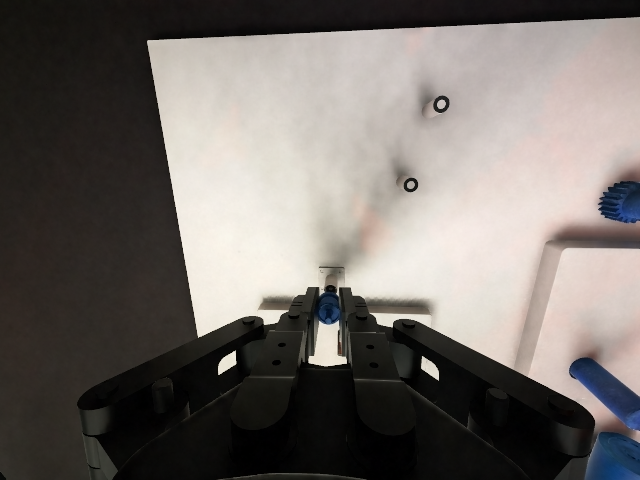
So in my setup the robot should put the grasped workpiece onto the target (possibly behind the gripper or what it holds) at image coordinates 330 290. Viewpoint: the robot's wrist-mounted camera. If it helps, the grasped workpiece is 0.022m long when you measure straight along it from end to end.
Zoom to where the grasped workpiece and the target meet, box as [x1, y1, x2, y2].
[270, 240, 370, 340]
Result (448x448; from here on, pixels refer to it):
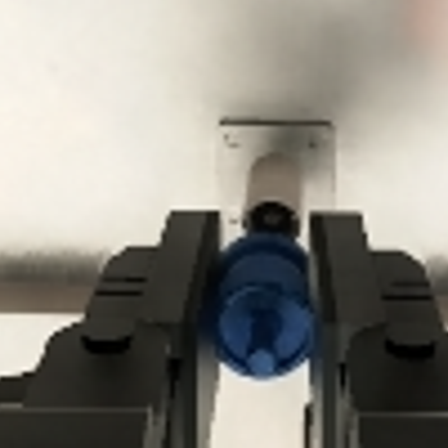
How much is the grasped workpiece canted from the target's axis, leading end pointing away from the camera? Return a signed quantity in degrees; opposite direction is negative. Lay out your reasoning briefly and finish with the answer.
If it were straight, the grasped workpiece would be seen about 30° from end-on
It's seen about 26° from end-on
Its back end leans 30 - 26 = 4° closer to the camera, so its leading end points farther from the camera
So: 4
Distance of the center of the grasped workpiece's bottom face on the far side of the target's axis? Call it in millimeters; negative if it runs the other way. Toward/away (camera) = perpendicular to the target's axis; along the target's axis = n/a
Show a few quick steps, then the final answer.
Leading end at (265, 276), target at (272, 226)
Gap along the axis ≈ 1.7 mm
Pushed straight on, it lands at (266, 270)
Its miss has a component of 44.3 px farther from the camera
Scale that way ≈ 6.48 px/mm
Offset = 44.3 / 6.48 = 6.8 mm
So: 6.8
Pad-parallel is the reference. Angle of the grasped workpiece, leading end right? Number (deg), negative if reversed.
0
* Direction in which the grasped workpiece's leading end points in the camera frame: [0.05, -0.23, 0.97]
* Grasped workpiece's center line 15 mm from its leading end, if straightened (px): (261, 338)
